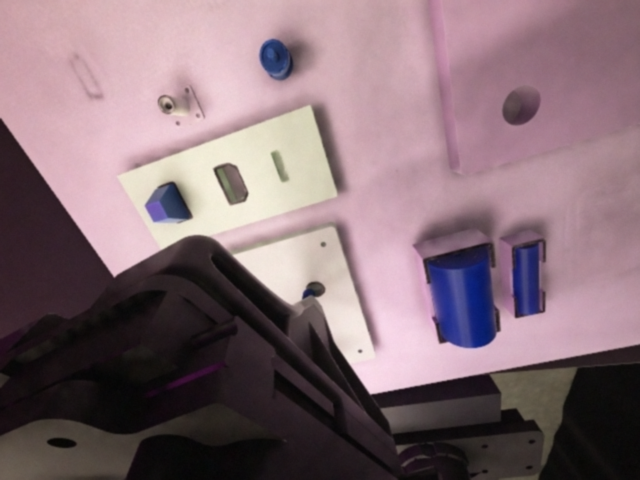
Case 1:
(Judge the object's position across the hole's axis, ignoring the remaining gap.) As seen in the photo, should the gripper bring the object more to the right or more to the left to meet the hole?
It should bring it more to the right.
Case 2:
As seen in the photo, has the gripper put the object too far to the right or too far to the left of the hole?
It has put it too far to the left.
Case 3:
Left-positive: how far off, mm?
4 mm
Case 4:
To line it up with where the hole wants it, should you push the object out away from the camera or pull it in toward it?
Pull in
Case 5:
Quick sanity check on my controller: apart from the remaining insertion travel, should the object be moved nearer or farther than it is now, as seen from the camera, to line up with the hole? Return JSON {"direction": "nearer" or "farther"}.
{"direction": "nearer"}
